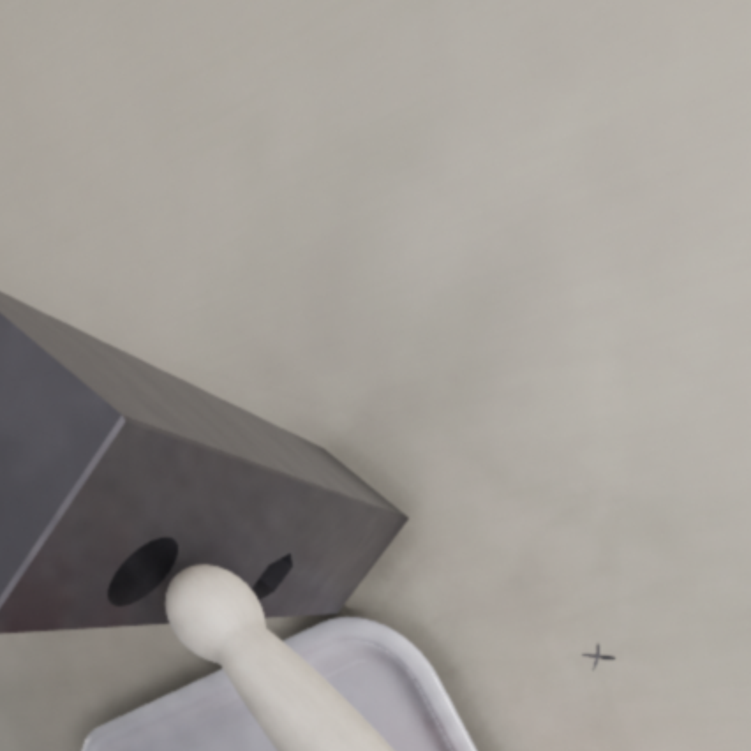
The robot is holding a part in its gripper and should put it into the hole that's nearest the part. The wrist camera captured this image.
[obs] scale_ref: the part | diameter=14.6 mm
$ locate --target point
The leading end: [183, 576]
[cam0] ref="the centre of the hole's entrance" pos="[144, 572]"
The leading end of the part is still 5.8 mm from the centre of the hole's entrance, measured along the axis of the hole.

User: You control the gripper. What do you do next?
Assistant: Tilt the part's rear end 7° toward the top of the picture and 11° further from the camera, pivoting on its leading end. Shift the part 3.8 mm toward the bottom of the picture. Then guide it straight in.
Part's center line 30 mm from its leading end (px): [286, 695]
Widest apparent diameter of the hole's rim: 89 px
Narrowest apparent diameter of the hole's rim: 41 px
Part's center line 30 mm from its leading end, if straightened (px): [311, 685]
